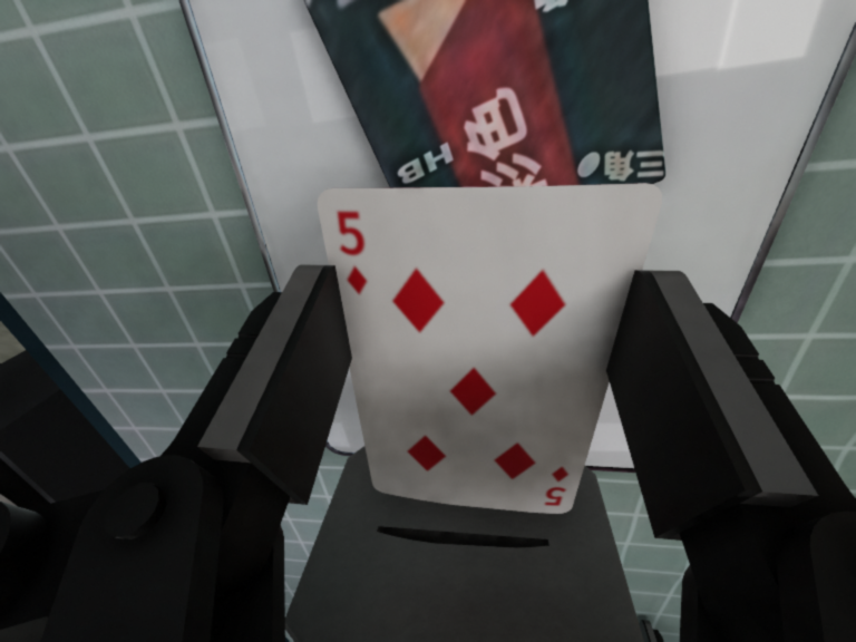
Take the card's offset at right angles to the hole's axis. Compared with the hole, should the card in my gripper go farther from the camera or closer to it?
It should go farther from the camera.
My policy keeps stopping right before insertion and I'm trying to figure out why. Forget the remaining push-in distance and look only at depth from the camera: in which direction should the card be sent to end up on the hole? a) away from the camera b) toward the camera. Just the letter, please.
a
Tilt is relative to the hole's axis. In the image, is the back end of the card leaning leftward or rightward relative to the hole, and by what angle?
Rightward, 3.3°
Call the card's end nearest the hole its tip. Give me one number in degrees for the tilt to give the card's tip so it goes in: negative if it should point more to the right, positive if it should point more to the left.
-3.3°
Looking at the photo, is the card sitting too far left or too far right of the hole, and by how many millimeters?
Too far right, 3.2 mm
